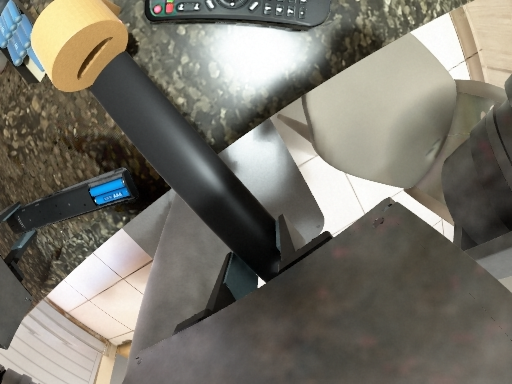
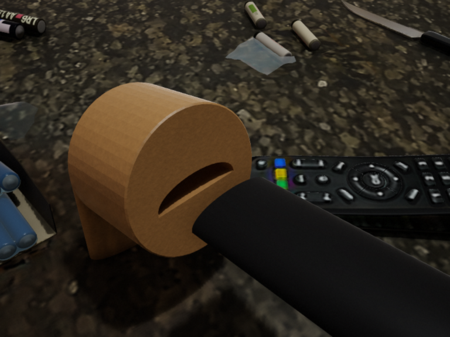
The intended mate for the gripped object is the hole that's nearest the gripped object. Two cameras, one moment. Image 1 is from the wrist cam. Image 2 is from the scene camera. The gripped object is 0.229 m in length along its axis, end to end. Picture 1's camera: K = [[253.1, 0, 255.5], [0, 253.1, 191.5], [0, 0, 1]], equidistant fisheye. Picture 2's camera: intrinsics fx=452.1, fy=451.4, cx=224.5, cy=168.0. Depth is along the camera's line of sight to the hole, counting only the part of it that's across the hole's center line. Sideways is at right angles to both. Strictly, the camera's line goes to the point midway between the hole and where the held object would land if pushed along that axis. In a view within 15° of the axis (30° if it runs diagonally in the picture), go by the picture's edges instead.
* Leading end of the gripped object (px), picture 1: (104, 71)
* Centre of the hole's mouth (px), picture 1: (91, 57)
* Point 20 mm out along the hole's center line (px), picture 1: (104, 74)
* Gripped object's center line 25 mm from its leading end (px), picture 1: (124, 95)
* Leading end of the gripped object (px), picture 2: (230, 197)
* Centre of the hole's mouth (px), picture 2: (196, 182)
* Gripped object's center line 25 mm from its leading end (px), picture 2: (281, 228)
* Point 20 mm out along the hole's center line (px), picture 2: (231, 200)
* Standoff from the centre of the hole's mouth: 17.9 mm
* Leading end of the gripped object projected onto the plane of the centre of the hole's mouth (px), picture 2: (199, 182)
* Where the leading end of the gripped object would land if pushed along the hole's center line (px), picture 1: (93, 56)

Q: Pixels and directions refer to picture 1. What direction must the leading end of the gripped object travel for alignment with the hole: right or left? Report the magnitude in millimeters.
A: 1.6 mm left

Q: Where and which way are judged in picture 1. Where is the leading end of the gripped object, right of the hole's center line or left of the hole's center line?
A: Right

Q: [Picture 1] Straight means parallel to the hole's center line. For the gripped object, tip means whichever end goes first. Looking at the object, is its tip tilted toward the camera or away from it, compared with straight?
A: toward

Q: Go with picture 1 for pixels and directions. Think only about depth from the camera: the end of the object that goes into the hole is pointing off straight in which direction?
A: Toward the camera

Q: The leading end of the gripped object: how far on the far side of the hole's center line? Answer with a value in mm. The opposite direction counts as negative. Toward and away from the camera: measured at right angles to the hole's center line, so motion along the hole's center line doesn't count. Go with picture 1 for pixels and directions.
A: 0.0

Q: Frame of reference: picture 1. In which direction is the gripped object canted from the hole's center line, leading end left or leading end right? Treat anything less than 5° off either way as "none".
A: none

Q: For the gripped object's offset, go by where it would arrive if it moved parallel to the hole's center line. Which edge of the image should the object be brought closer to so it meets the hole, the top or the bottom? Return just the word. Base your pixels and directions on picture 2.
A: bottom
